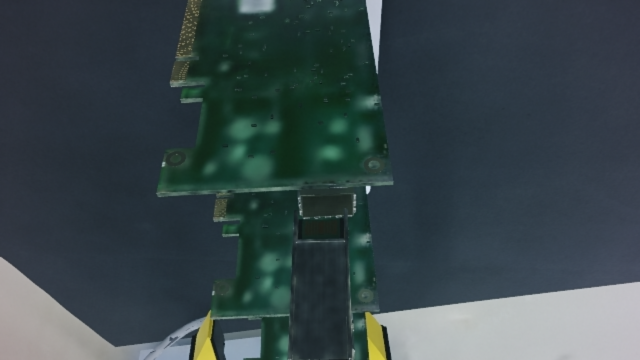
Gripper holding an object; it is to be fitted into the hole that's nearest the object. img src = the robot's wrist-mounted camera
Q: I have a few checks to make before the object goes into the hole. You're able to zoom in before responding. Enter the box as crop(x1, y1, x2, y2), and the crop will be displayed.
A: crop(130, 50, 440, 360)
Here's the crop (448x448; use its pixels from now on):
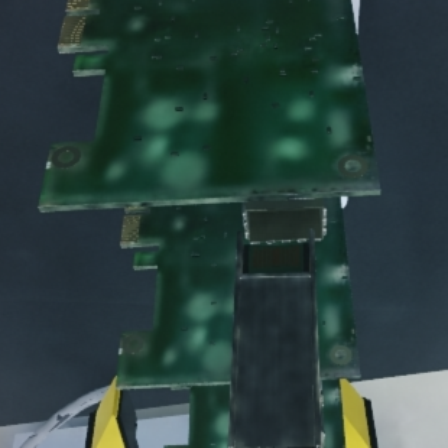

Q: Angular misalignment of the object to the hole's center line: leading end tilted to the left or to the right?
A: right

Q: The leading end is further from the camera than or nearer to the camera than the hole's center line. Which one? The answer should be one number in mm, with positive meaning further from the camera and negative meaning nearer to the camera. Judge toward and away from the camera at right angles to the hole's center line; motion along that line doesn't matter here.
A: -4.5

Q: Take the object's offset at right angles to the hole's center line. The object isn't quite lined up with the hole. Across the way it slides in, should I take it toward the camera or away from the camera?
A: away
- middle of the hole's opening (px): (285, 225)
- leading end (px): (276, 240)
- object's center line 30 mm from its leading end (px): (275, 397)
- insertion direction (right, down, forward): [-0.03, -0.77, 0.64]
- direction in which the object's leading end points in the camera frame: [0.00, -0.76, 0.65]
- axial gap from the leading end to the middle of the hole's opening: 6.8 mm
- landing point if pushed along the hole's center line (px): (275, 210)
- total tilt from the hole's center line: 2°
